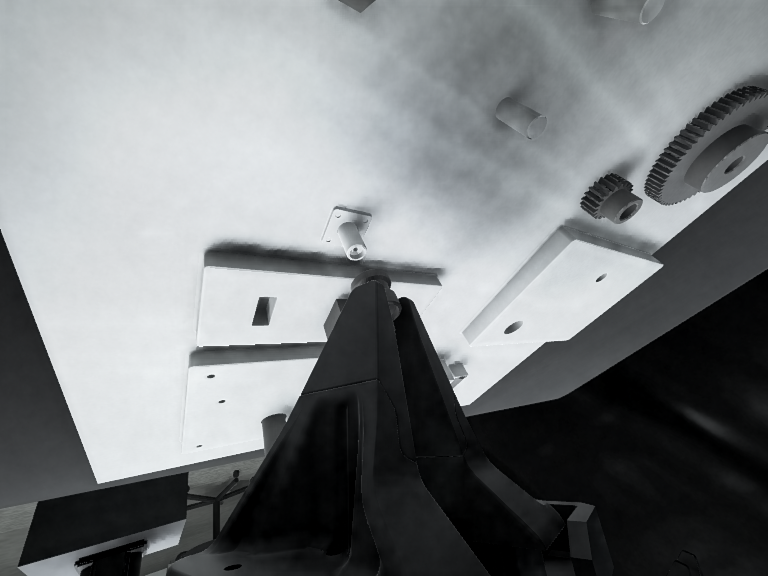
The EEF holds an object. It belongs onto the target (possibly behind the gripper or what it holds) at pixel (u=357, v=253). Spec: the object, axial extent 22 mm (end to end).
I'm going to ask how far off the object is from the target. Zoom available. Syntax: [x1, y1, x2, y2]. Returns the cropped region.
[300, 230, 400, 330]
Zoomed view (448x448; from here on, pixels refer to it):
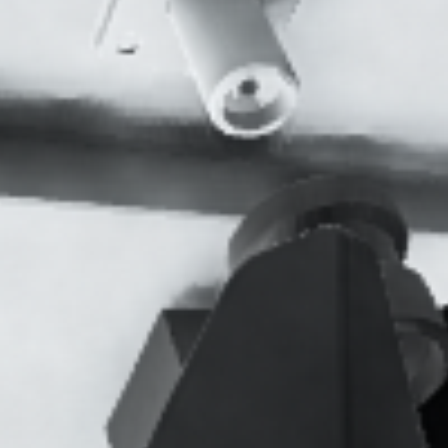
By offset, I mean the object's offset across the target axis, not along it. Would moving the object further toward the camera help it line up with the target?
Yes
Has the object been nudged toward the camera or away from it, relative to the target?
Away from it
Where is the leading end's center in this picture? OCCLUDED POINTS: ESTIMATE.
(312, 236)
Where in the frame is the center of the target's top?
(256, 103)
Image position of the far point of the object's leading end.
(335, 286)
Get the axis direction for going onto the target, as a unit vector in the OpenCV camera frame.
[-0.34, -0.71, 0.61]
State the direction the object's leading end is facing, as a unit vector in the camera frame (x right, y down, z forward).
[-0.33, -0.72, 0.61]
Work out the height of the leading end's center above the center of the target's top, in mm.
15
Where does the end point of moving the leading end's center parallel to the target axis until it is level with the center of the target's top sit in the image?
(259, 117)
